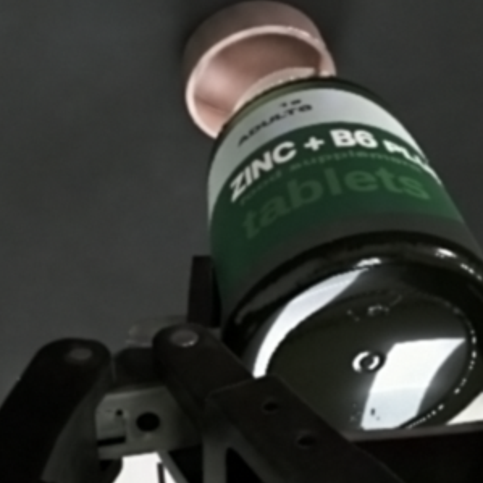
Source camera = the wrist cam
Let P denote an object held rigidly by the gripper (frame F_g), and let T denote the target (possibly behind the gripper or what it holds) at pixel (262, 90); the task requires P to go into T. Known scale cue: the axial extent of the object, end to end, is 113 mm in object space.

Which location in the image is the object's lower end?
x=297, y=132
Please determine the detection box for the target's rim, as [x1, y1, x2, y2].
[193, 32, 329, 140]
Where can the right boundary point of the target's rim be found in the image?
x=329, y=70
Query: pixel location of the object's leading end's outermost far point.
x=314, y=189
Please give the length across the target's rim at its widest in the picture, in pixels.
139 px
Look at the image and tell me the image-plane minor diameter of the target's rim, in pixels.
107 px
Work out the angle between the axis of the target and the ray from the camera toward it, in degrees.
39.7°
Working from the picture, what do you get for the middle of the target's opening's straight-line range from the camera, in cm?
23.6 cm
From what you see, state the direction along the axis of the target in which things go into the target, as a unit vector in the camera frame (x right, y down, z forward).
[-0.13, -0.72, 0.68]
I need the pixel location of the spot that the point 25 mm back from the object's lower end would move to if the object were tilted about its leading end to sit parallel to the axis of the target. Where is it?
x=314, y=184
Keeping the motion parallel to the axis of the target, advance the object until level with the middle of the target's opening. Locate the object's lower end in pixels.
x=289, y=104
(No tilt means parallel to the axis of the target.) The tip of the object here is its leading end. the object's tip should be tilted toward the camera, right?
yes
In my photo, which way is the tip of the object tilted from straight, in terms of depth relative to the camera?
Away from the camera
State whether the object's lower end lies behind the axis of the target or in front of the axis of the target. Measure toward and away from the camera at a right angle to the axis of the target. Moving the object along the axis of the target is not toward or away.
behind
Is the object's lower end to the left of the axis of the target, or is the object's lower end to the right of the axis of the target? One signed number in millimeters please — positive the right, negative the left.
7.5
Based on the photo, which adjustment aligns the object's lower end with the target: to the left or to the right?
left
